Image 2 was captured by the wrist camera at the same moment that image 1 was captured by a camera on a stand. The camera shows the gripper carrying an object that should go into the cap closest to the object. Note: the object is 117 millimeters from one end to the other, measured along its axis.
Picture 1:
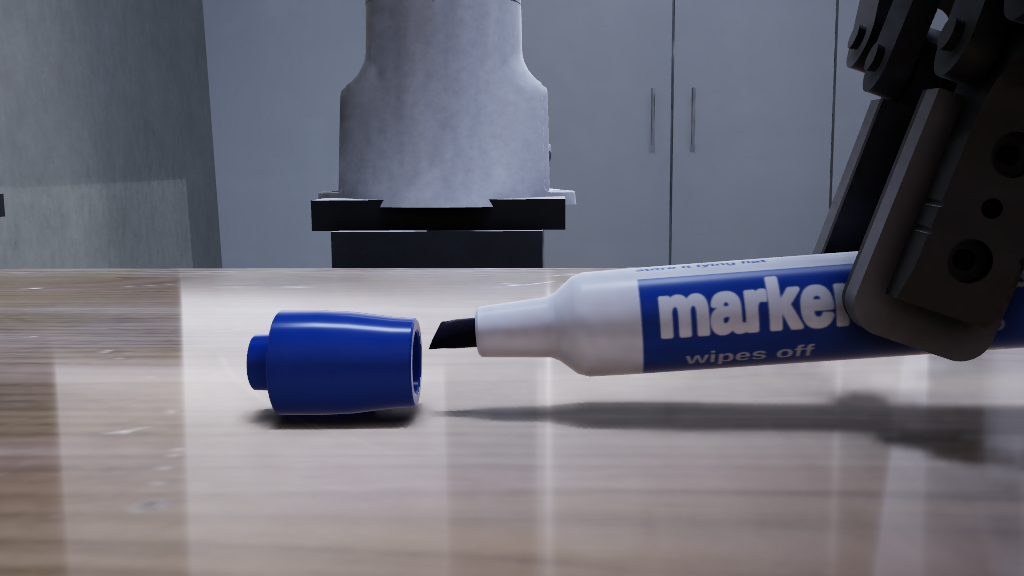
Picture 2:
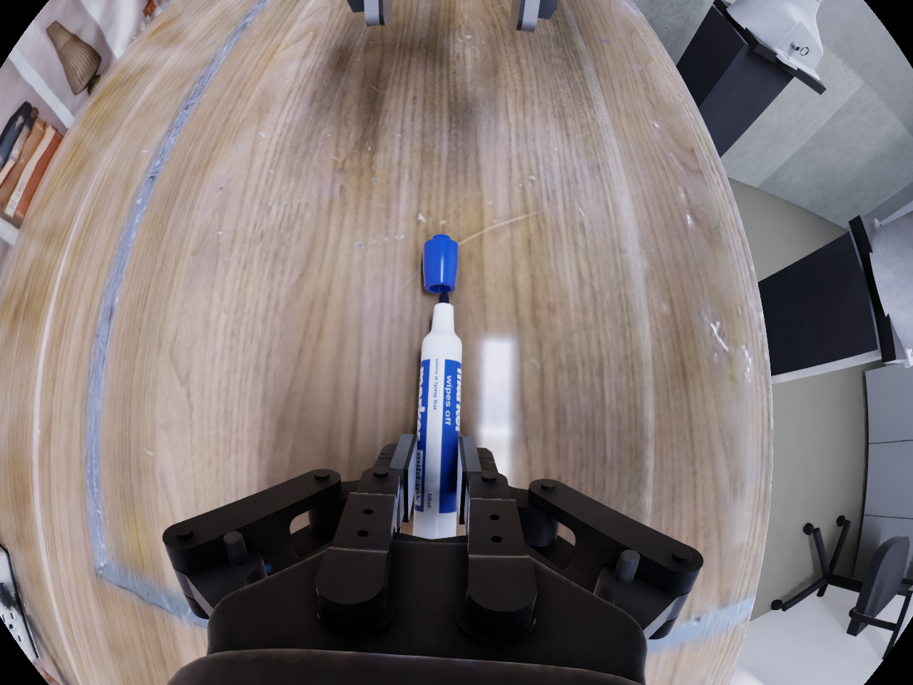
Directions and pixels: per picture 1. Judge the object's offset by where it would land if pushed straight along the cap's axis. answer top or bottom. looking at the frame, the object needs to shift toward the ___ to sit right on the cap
bottom
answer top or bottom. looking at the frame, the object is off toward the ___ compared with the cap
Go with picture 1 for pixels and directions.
top
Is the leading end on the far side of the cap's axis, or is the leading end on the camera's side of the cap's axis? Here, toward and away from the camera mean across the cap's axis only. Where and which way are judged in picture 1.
Far side
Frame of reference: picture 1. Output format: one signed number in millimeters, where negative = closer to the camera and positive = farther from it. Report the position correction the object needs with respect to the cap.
-1
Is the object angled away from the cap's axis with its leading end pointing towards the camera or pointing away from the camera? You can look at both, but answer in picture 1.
Away
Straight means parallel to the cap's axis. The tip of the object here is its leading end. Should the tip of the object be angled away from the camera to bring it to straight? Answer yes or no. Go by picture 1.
no
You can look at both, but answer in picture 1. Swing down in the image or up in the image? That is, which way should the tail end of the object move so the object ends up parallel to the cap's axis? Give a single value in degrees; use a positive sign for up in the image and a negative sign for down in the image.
-4
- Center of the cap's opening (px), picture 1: x=416, y=362
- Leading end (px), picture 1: x=428, y=340
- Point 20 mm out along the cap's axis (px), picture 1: x=532, y=362
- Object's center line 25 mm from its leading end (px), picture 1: x=572, y=330
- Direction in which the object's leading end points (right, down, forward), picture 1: [-1.00, 0.07, 0.07]
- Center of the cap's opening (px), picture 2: x=439, y=288
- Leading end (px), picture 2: x=443, y=290
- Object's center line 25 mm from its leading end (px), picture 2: x=441, y=339
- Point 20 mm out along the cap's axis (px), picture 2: x=438, y=328
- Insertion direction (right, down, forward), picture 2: [0.01, -0.98, 0.22]
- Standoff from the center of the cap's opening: 2 mm
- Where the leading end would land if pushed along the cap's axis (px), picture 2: x=443, y=286
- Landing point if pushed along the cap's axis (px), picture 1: x=417, y=340
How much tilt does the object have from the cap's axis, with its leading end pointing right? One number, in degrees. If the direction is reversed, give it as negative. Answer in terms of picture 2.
1
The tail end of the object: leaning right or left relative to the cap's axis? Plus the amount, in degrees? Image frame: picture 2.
1° left
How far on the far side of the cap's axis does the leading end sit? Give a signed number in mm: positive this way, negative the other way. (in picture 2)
-3
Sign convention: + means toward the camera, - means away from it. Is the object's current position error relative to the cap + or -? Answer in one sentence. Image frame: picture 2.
The error is +.
